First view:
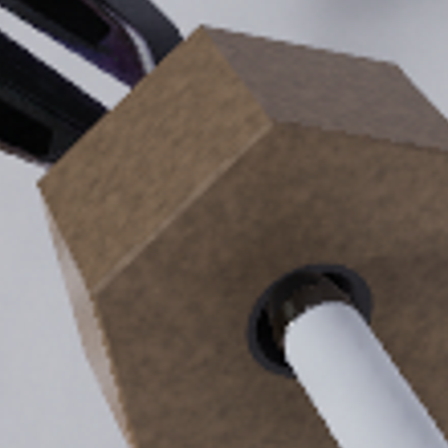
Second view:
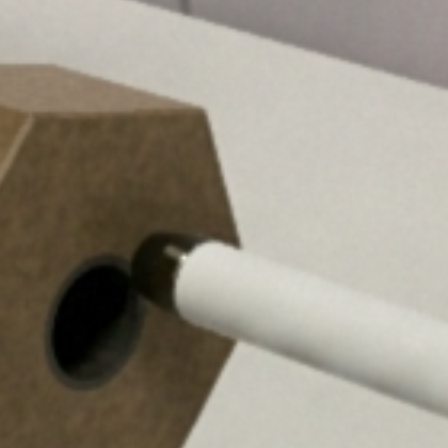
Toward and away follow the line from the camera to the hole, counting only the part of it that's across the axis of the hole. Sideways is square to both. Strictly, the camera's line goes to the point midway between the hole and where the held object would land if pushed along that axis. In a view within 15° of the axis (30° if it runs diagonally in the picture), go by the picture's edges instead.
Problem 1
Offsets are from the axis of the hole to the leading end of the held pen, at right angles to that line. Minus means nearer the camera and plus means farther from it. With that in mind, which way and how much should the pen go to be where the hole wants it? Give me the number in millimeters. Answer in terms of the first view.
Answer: +7.8 mm
